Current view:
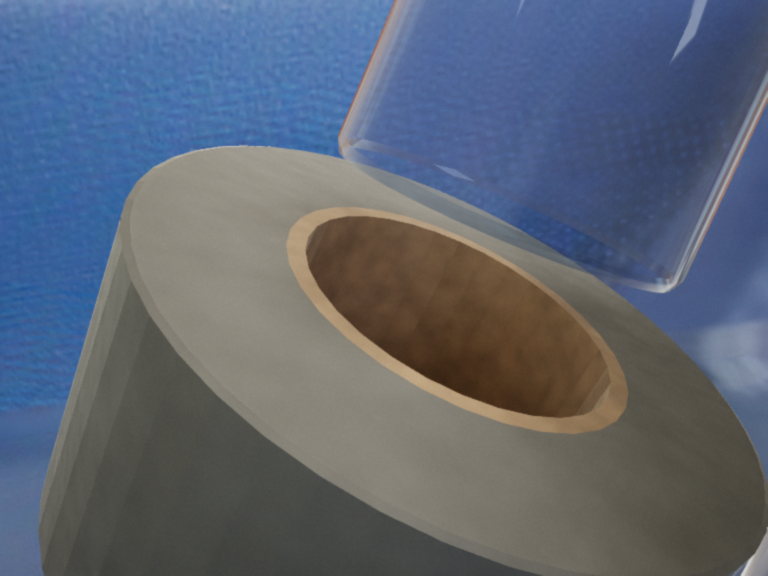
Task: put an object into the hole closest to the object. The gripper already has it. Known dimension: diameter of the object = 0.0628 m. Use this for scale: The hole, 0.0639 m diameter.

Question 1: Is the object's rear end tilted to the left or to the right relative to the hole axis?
left

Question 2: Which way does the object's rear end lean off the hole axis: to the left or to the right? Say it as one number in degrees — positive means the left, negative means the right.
5

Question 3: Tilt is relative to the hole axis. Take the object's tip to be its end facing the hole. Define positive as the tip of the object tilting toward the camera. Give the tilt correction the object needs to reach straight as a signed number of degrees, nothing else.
-10

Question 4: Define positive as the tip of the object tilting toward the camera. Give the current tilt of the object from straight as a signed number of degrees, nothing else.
10

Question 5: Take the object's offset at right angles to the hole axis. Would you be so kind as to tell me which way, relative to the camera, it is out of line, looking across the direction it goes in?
Toward the camera

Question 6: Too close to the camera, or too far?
Too close.

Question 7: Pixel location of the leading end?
(502, 214)

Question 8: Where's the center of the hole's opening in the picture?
(461, 303)

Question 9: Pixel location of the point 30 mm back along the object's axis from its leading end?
(577, 46)

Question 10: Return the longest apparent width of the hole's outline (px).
338 px

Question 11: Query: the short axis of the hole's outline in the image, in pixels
136 px

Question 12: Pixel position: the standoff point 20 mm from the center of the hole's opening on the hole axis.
(509, 214)

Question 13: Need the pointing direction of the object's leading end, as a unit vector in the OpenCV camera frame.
[-0.37, 0.89, 0.26]

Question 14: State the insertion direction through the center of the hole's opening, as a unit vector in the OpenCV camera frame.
[-0.40, 0.81, 0.42]

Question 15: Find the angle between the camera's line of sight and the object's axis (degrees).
84°

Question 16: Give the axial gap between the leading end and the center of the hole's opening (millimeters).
21.3 mm

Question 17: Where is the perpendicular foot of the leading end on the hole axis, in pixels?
(512, 208)

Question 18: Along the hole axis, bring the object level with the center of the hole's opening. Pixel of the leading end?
(449, 311)
